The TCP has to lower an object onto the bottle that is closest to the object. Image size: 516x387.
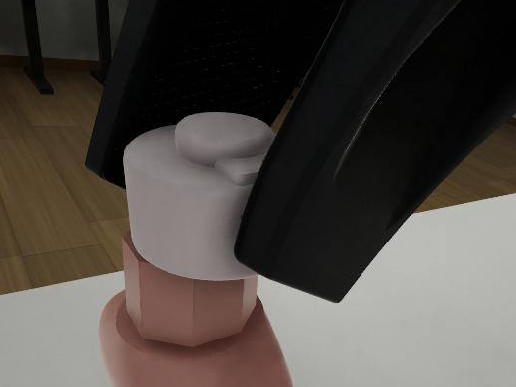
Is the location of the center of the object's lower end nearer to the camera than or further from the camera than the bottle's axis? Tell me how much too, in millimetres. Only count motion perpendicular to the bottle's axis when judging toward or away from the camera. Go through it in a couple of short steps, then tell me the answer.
Leading end at (223, 236), bottle at (193, 236)
Gap along the axis ≈ 1.0 mm
Pushed straight on, it lands at (223, 241)
Its miss has a component of 4.5 px nearer to the camera
Scale that way ≈ 3.08 px/mm
Offset = 4.5 / 3.08 = 1.5 mm
Answer: Nearer, 1.5 mm

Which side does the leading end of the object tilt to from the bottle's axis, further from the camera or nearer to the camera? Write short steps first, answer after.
If it were straight, the object would be seen about 61° from end-on
It's seen about 59° from end-on
Its tail end leans 61 - 59 = 2° nearer to the camera, so its leading end points further from the camera
Answer: Further

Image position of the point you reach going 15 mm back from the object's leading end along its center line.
(223, 145)

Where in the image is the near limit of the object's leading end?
(224, 284)

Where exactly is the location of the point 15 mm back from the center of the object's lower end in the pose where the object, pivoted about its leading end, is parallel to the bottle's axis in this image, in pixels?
(227, 144)
